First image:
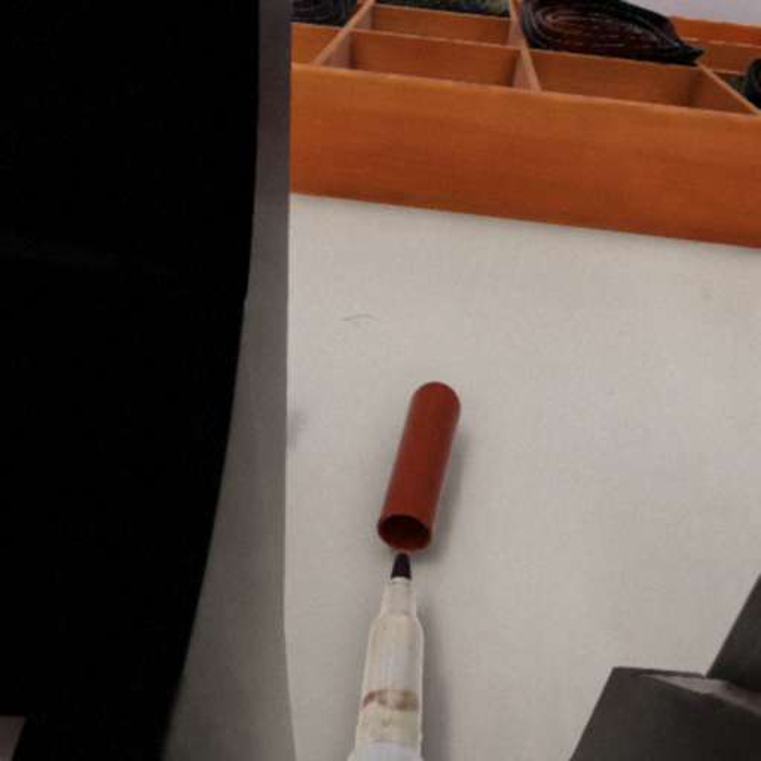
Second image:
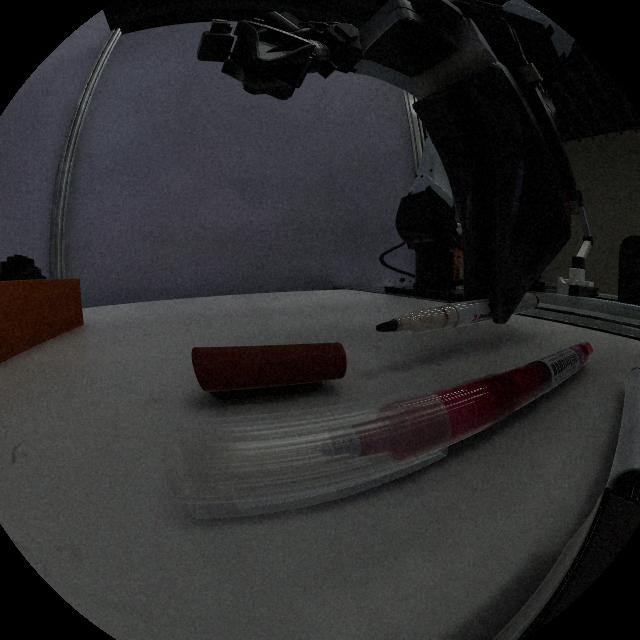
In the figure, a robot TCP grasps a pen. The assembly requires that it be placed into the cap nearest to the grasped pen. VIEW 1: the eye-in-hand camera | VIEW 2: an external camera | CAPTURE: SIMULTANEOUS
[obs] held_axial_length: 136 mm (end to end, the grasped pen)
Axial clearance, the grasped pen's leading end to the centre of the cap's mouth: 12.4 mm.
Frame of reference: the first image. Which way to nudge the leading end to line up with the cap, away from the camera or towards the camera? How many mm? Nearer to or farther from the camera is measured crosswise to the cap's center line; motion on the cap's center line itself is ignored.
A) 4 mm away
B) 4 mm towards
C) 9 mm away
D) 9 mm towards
C

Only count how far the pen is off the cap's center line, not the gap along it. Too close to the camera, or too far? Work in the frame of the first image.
Too close.

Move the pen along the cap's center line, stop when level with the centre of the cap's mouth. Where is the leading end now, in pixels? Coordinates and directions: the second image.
(339, 330)

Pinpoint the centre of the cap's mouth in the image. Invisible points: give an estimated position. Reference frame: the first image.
(404, 533)

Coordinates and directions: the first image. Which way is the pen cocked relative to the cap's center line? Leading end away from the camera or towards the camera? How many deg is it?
4° away

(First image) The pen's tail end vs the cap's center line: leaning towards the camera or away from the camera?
Towards

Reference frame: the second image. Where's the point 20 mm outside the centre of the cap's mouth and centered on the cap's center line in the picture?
(396, 354)

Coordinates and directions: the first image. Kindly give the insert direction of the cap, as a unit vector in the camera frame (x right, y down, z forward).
[0.21, -0.57, 0.79]

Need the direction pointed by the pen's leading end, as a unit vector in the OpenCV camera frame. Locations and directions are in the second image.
[-0.91, 0.11, -0.39]

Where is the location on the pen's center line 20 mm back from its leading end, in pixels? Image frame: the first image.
(394, 653)

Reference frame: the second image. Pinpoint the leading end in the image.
(376, 328)

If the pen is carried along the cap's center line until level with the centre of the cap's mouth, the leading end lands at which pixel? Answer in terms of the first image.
(415, 502)

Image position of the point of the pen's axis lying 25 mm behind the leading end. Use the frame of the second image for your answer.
(430, 319)

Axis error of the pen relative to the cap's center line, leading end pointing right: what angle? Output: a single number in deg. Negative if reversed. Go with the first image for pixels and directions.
-7

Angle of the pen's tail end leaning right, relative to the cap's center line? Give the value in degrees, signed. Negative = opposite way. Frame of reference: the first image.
7

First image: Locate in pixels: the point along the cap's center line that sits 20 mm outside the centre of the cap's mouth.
(382, 619)

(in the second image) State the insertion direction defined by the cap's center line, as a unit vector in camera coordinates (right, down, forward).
[-0.96, 0.04, -0.28]

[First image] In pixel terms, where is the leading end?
(402, 553)

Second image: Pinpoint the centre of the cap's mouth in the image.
(340, 360)
